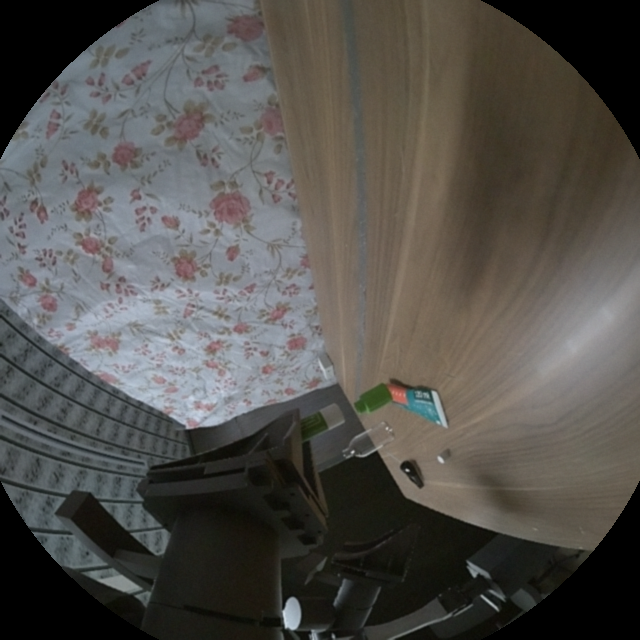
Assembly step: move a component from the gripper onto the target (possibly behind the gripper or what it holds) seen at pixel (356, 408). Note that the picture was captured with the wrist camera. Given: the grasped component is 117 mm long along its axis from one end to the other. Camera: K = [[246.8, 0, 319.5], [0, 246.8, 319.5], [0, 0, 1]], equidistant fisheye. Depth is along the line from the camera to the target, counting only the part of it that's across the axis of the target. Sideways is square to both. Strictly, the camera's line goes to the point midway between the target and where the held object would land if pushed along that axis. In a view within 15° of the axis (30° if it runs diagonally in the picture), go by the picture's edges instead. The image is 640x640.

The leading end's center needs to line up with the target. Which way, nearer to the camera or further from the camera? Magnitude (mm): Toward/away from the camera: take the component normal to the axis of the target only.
Can't tell exactly from this view: probably between 11.0 mm nearer and 12.0 mm further. I'd look again from closer, or from another side.
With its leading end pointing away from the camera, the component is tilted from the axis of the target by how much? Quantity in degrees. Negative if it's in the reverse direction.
6.4
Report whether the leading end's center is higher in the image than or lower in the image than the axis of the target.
Higher
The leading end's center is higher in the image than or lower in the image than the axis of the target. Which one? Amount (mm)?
Higher, 3.7 mm
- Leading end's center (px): (339, 412)
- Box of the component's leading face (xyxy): [334, 403, 345, 422]
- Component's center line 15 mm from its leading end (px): (322, 421)
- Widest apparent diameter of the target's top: 14 px
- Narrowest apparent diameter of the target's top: 2 px
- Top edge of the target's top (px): (353, 402)
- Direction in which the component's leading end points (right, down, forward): [0.89, -0.36, 0.27]
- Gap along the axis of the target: 12.4 mm
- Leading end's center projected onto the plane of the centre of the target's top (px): (353, 405)
